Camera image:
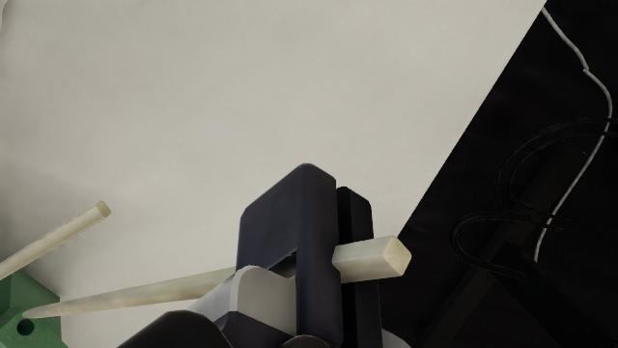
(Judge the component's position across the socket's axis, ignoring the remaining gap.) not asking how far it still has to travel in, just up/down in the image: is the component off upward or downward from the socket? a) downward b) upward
b
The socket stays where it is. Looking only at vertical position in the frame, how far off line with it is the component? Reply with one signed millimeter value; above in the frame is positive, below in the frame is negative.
+5.3 mm
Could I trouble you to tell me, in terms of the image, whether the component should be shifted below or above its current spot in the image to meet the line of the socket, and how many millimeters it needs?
Below, 5.3 mm
